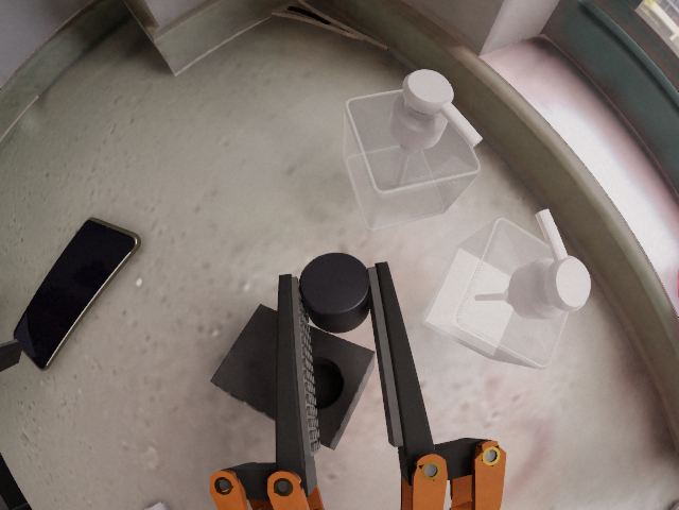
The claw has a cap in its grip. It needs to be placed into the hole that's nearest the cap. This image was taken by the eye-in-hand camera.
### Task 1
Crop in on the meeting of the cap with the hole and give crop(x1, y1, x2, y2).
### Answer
crop(220, 220, 450, 450)
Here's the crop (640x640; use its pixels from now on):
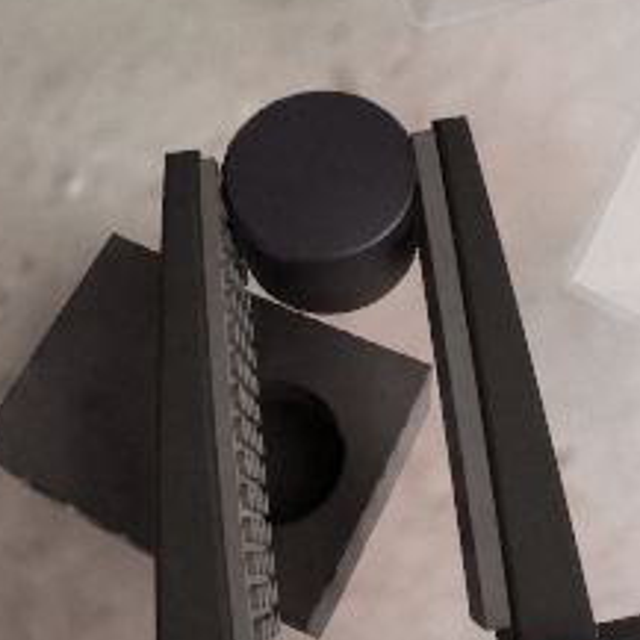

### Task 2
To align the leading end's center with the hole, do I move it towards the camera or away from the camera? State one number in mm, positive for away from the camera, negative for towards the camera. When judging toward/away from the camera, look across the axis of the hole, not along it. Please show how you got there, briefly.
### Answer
Leading end at (329, 232), hole at (266, 451)
Gap along the axis ≈ 35.7 mm
Pushed straight in, it lands at (343, 330)
Its miss has a component of 96.4 px away from the camera
Scale that way ≈ 5.31 px/mm
Offset = 96.4 / 5.31 = 18.2 mm
So: -18.2

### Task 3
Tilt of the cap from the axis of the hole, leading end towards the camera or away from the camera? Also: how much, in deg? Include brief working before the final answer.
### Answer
Leading end at (329, 232)
10 mm back along its center line: (324, 200)
If it were straight, that would be at (324, 195)
The difference has a component of 4.5 px towards the camera
At about 6.22 px/mm, that's 4.5 / 6.22 = 0.7 mm
Its back end leans asin(0.7 / 10) = 4° that way, so its leading end points away from the camera
So: Away, 4 degrees

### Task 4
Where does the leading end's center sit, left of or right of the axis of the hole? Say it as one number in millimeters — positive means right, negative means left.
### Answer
18.7
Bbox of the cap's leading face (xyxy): [241, 155, 419, 315]
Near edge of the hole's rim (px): (285, 524)
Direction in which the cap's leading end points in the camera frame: [0.06, 0.56, 0.83]
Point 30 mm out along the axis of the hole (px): (237, 391)
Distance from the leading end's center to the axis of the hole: 26.0 mm
